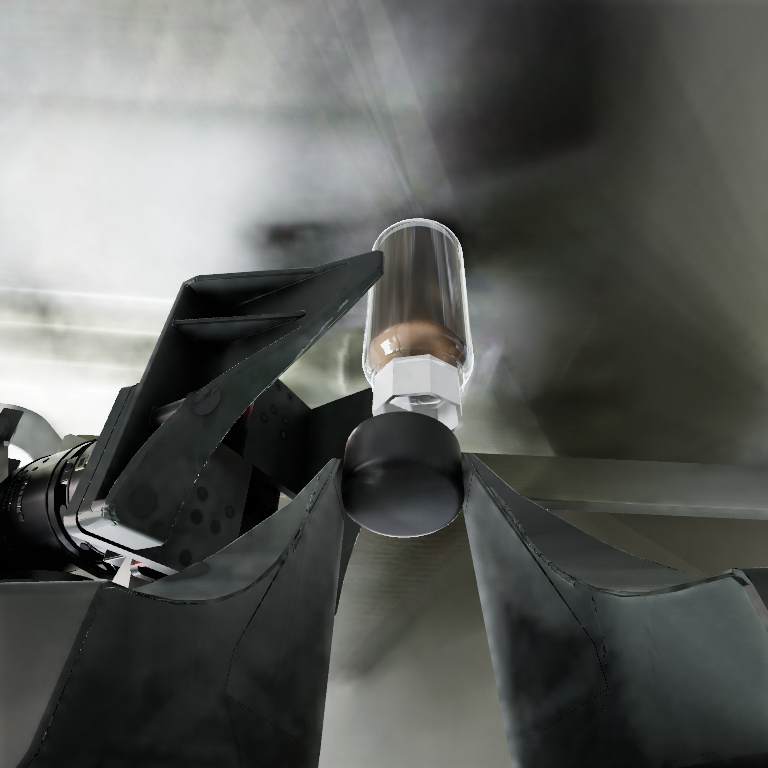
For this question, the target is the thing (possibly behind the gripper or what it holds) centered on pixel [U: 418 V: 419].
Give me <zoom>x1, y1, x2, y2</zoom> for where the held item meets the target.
<zoom>280, 340, 480, 540</zoom>
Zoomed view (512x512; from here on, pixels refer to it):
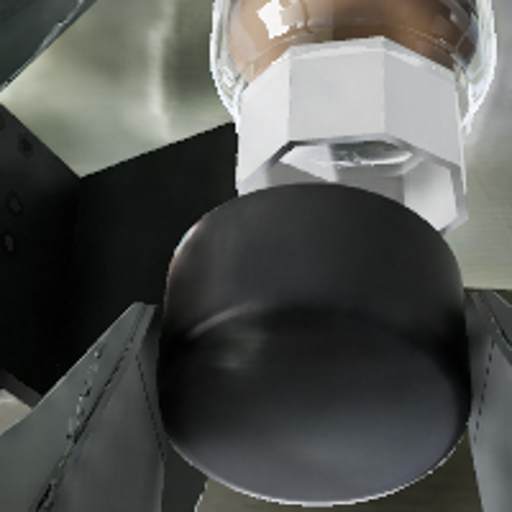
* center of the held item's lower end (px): (314, 291)
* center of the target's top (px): (354, 204)
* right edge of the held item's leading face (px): (462, 293)
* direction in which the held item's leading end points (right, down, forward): [0.05, -0.61, 0.79]
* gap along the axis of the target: 0.0134 m
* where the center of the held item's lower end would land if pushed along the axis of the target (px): (315, 202)
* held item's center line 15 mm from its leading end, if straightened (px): (312, 403)

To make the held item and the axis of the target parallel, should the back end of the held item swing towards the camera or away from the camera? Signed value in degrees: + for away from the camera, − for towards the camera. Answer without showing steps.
+14

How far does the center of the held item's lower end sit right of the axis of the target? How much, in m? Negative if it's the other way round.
-0.0051

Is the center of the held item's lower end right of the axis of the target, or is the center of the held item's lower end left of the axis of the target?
left

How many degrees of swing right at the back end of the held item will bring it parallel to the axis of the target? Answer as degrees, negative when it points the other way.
0
